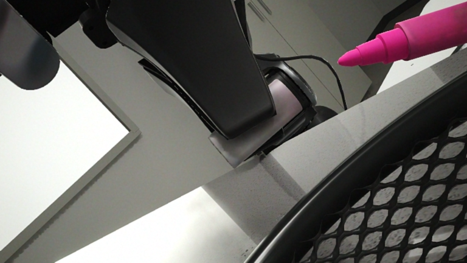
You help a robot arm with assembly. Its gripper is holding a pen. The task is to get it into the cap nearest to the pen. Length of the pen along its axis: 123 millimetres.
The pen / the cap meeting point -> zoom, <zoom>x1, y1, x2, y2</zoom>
<zoom>260, 0, 430, 170</zoom>
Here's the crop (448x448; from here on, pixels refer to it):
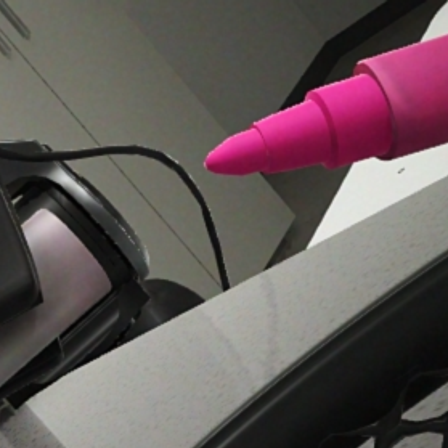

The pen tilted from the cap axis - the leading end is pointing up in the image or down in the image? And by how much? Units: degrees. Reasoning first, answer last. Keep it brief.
Leading end at (205, 165)
30 mm back along its center line: (406, 104)
If it were straight, that would be at (361, 32)
The difference has a component of 83.4 px down in the image
At about 6.97 px/mm, that's 83.4 / 6.97 = 12.0 mm
Its tail end leans asin(12.0 / 30) = 24° that way, so its leading end points up in the image
=> 24 degrees up

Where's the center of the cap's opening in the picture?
(75, 250)

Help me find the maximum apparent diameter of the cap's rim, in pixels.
88

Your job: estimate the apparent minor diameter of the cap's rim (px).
17

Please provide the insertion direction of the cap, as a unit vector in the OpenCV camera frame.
[-0.76, 0.65, -0.06]

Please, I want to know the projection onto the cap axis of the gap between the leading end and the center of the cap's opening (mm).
22.3

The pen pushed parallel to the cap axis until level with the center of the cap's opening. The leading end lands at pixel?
(88, 266)

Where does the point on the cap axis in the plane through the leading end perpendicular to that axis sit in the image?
(193, 149)
